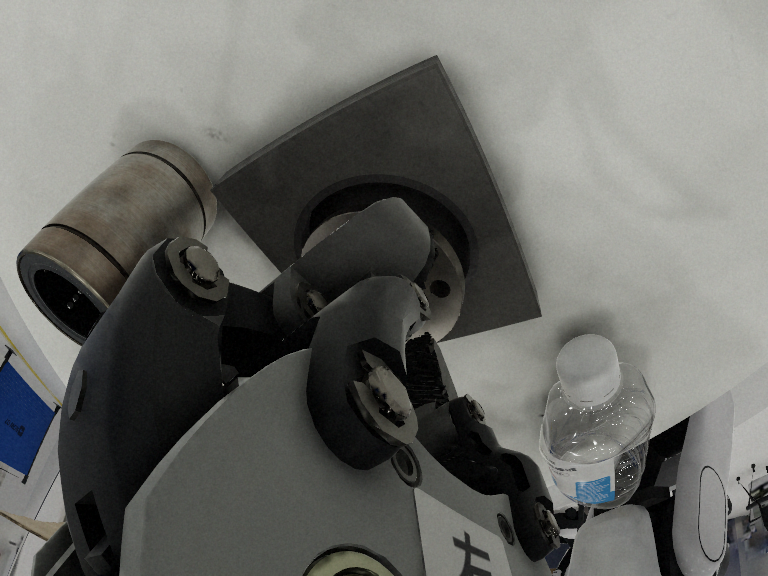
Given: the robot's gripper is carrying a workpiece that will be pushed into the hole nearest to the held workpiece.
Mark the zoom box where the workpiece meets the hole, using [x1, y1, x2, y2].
[180, 50, 470, 340]
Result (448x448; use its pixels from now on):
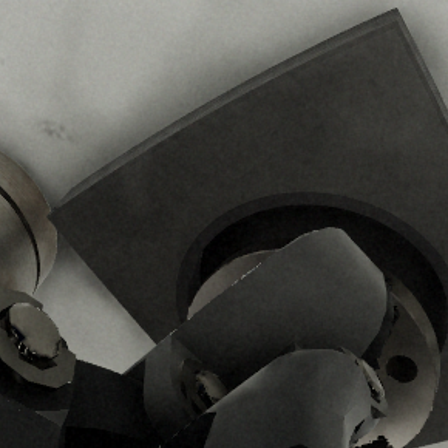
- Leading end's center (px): (312, 355)
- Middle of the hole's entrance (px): (315, 321)
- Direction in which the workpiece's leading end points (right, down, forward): [0.29, -0.58, 0.76]
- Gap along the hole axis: 10.8 mm
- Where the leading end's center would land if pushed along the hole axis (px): (318, 323)
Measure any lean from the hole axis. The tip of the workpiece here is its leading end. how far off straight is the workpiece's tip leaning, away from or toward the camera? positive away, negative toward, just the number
+6°
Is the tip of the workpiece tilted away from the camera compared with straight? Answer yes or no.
yes
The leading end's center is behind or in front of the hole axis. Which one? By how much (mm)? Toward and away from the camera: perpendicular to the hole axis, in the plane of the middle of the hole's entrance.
Behind, 0.6 mm
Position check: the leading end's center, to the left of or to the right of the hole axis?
Right
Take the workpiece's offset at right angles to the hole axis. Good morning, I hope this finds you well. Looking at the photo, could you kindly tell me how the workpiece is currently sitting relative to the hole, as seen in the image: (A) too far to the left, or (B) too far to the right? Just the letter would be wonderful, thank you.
B
